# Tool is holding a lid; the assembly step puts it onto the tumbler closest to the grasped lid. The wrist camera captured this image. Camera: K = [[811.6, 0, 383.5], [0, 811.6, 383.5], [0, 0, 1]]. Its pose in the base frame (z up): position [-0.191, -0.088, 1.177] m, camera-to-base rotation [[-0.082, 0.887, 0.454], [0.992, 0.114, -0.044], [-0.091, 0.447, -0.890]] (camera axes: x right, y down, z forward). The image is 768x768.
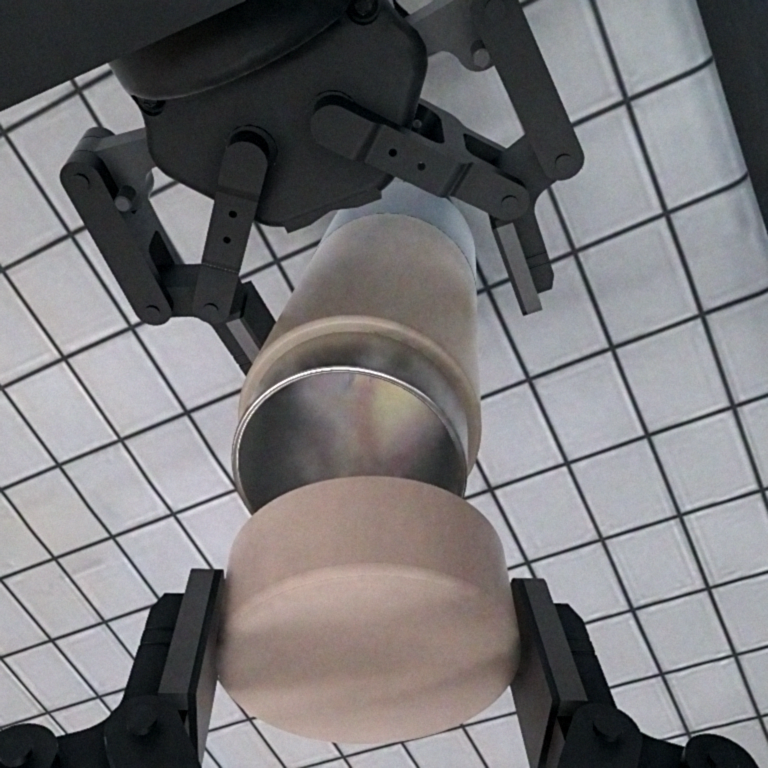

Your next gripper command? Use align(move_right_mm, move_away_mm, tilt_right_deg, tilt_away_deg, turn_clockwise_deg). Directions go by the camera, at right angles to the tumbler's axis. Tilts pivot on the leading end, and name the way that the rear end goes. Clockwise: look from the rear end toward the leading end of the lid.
align(-8.9, -16.5, -9, -11, 0)
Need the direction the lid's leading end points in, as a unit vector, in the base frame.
[-0.20, -0.14, -0.97]
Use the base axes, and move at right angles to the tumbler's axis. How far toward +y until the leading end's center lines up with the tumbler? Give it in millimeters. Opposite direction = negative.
-7.4
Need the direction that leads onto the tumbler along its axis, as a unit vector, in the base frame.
[0.00, 0.00, -1.00]
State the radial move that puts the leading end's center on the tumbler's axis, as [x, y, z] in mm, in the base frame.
[-17.3, -7.4, 0.0]
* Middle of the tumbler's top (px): (347, 473)
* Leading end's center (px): (367, 571)
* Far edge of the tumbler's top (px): (330, 566)
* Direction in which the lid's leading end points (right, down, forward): [-0.03, -0.63, 0.78]
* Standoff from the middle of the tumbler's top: 13.2 mm
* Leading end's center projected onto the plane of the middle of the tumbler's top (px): (373, 535)
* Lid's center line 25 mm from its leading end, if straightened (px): (353, 651)
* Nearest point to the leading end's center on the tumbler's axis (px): (340, 505)
